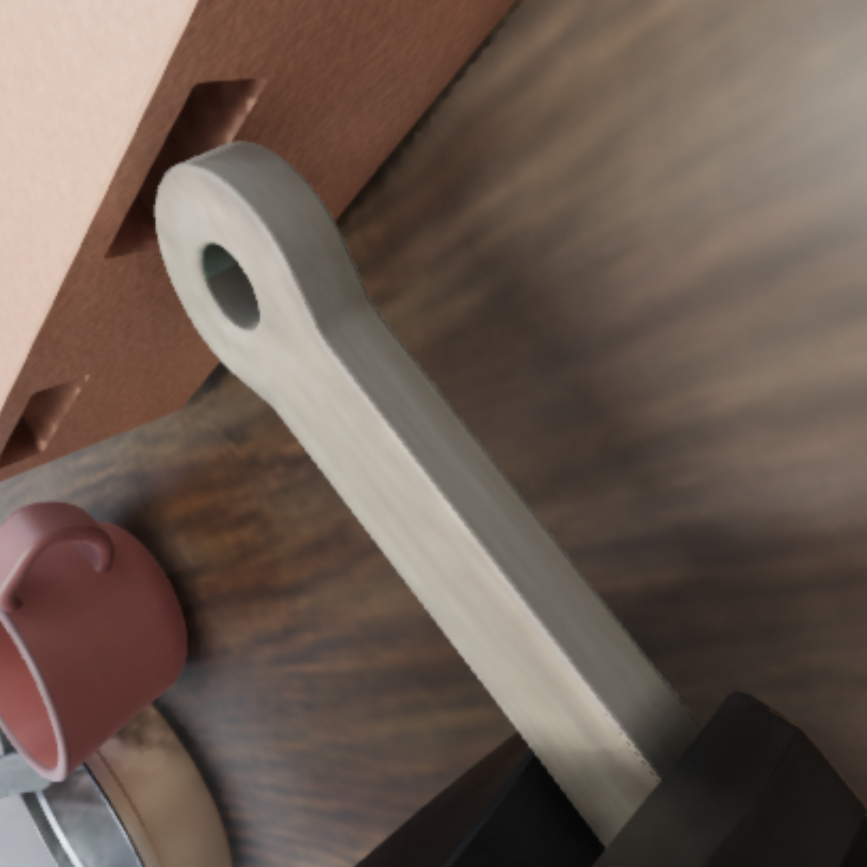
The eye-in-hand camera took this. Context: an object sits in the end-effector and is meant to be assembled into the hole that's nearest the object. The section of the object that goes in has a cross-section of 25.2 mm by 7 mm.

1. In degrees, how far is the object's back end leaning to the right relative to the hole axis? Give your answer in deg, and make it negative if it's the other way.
4
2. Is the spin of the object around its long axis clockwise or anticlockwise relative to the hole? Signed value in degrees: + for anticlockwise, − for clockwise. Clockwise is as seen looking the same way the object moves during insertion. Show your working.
Across its leading end, its midline runs from (154,193) to (210,168)
Matched to the hole, that would run from (156,187) to (207,174)
So it's rolled about 15° anticlockwise
Answer: 15
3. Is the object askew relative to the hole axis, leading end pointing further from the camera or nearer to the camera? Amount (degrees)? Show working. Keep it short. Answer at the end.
Leading end at (182,180)
50 mm back along its center line: (484,574)
If it were straight, that would be at (453,598)
The difference has a component of 1.0 px further from the camera
At about 1.22 px/mm, that's 1.0 / 1.22 = 0.8 mm
Its back end leans asin(0.8 / 50) = 1° that way, so its leading end points nearer to the camera
Answer: Nearer, 1 degree
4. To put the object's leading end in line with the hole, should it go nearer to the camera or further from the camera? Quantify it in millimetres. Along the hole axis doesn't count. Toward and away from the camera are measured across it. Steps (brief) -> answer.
Leading end at (182,180), hole at (180,175)
Gap along the axis ≈ 1.9 mm
Pushed straight in, it lands at (173,166)
Its miss has a component of 11.6 px nearer to the camera
Scale that way ≈ 4.59 px/mm
Offset = 11.6 / 4.59 = 2.5 mm
Answer: Further, 2.5 mm
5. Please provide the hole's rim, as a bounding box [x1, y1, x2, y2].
[102, 77, 270, 260]
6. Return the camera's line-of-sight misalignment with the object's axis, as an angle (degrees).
65 degrees
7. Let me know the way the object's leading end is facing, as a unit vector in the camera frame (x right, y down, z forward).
[-0.60, -0.79, 0.12]
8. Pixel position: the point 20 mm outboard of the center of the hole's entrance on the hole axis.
(279,328)
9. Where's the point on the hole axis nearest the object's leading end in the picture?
(189,189)
